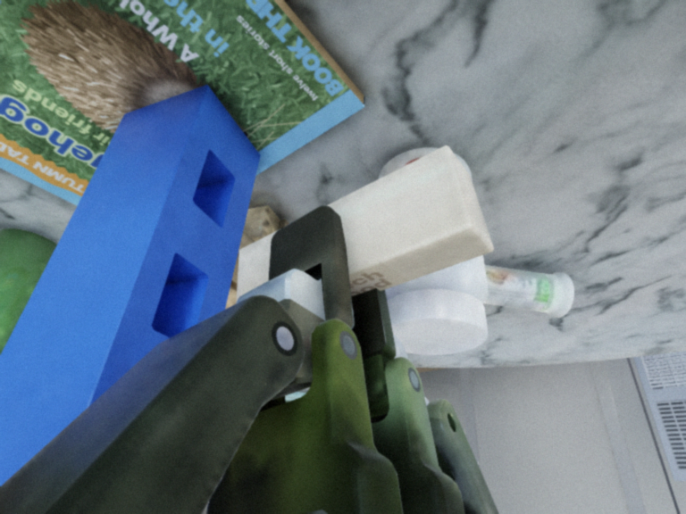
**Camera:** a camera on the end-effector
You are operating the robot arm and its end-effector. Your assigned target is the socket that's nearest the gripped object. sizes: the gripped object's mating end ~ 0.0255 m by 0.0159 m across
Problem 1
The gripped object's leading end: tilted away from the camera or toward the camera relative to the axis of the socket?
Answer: away
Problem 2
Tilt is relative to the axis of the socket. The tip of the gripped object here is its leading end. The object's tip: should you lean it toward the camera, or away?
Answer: toward
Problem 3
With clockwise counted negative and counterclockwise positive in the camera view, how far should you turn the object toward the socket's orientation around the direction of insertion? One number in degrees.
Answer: -4.3°
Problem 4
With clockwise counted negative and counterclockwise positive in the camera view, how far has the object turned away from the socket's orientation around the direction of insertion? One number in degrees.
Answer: +4.3°
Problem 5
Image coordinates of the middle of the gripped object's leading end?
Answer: (254, 289)
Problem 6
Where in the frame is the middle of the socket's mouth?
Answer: (183, 299)
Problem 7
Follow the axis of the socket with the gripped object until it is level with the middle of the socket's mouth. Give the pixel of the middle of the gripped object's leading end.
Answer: (183, 299)
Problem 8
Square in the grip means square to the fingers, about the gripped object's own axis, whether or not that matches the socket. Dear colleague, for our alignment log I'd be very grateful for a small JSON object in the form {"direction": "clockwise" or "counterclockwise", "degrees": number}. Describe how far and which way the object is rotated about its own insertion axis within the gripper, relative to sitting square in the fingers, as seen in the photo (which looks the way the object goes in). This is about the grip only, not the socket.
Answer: {"direction": "counterclockwise", "degrees": 7.4}
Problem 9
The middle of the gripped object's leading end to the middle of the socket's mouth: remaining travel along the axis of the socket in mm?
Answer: 29.5 mm
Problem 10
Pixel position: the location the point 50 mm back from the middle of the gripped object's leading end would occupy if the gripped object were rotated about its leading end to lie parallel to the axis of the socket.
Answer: (402, 269)
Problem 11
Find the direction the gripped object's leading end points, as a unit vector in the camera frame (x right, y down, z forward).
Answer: [-0.80, 0.37, 0.48]
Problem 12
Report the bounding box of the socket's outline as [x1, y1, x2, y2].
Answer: [150, 251, 209, 347]
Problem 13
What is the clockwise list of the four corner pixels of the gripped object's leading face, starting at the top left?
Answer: (238, 248), (271, 265), (270, 331), (233, 319)
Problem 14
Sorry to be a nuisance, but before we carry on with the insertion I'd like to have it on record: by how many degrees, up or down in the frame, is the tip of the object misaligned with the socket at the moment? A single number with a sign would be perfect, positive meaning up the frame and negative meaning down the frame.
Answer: -13.4°
